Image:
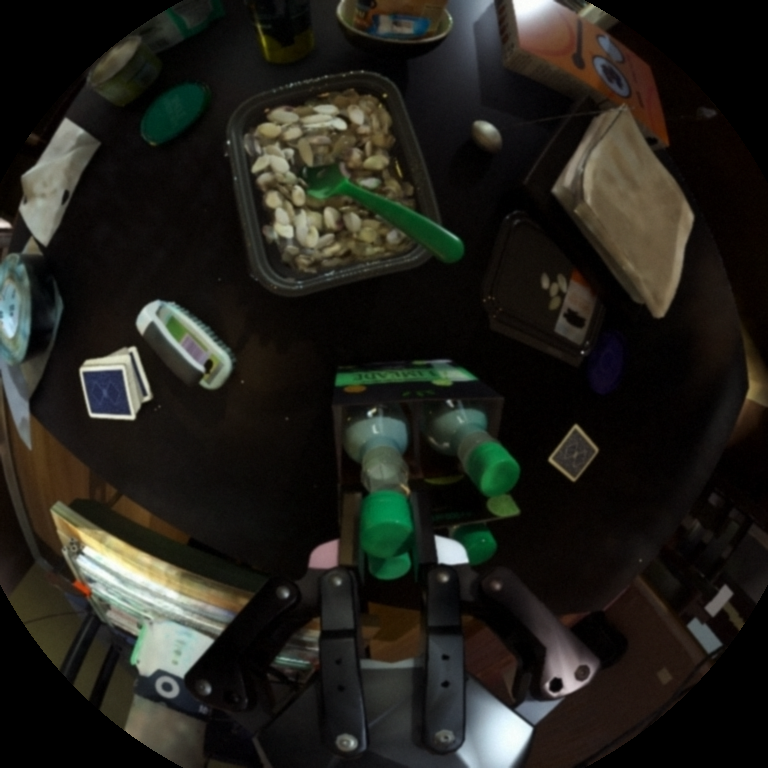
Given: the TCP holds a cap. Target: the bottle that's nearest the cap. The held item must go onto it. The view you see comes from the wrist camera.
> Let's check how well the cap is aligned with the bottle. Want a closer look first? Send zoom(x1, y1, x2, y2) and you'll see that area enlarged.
zoom(340, 460, 440, 560)
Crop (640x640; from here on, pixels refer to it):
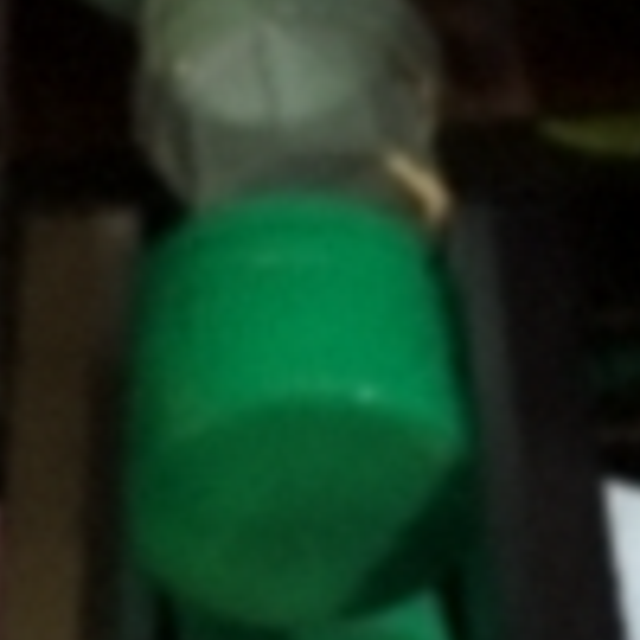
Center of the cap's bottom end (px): (289,324)
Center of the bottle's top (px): (320,237)
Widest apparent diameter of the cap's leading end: 338 px
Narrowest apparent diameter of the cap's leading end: 244 px
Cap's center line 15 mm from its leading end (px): (298,470)
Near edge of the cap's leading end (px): (260,196)
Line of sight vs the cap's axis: 42°
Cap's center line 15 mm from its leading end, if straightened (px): (317,467)
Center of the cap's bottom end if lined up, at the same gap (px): (340,323)
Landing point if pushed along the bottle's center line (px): (272,237)
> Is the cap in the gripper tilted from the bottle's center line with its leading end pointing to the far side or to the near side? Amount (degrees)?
0°
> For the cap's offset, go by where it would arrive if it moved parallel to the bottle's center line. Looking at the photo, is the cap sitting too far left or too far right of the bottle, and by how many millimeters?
Too far left, 4 mm
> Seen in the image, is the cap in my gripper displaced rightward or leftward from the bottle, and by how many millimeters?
Leftward, 4 mm
